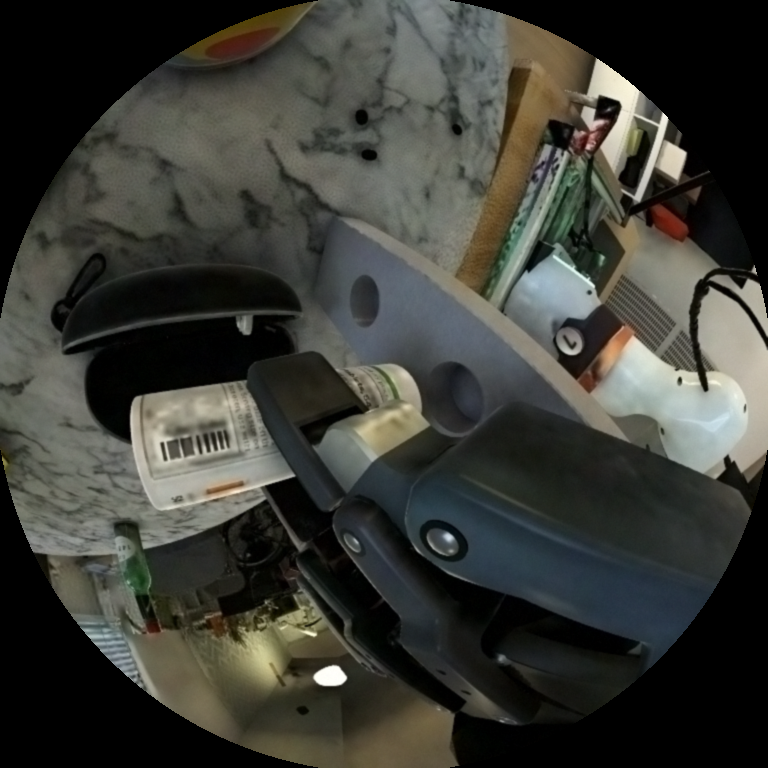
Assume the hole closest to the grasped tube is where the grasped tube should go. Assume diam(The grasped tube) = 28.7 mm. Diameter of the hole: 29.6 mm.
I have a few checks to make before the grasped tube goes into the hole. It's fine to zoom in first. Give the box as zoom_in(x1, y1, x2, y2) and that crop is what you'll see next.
zoom_in(110, 110, 580, 580)
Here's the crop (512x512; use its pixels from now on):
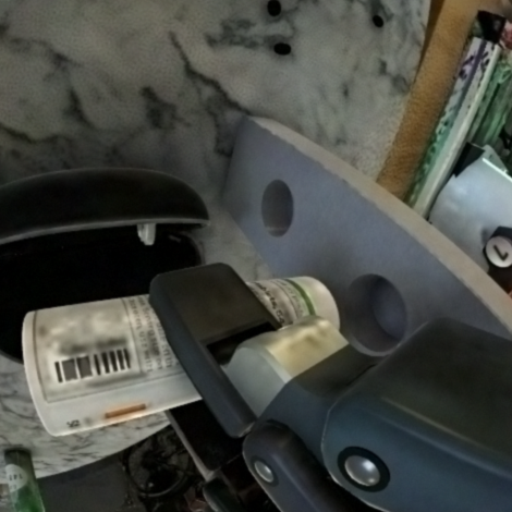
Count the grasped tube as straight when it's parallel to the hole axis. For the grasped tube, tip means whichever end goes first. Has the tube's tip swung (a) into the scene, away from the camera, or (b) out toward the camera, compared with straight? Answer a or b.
a
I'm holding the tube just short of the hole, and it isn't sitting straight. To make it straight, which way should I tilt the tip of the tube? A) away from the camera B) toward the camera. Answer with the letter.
B
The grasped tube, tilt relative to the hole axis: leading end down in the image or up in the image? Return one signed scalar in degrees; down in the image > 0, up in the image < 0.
2
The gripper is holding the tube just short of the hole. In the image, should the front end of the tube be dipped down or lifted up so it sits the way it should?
up
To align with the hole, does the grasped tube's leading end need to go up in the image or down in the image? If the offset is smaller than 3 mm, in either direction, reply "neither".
down
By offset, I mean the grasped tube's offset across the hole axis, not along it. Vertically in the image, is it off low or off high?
High
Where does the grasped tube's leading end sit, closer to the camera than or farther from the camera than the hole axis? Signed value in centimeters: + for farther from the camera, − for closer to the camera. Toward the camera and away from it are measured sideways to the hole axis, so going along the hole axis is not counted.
0.88
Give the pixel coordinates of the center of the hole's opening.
(373, 313)
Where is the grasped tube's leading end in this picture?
(307, 318)
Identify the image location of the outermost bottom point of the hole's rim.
(384, 351)
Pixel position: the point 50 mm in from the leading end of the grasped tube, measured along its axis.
(162, 350)
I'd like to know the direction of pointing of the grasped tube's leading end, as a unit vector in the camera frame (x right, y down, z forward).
[0.74, -0.12, 0.67]
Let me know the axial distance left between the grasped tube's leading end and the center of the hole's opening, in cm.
2.27 cm
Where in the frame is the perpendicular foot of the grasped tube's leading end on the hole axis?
(327, 329)
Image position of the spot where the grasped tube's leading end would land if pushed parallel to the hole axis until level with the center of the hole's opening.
(352, 305)
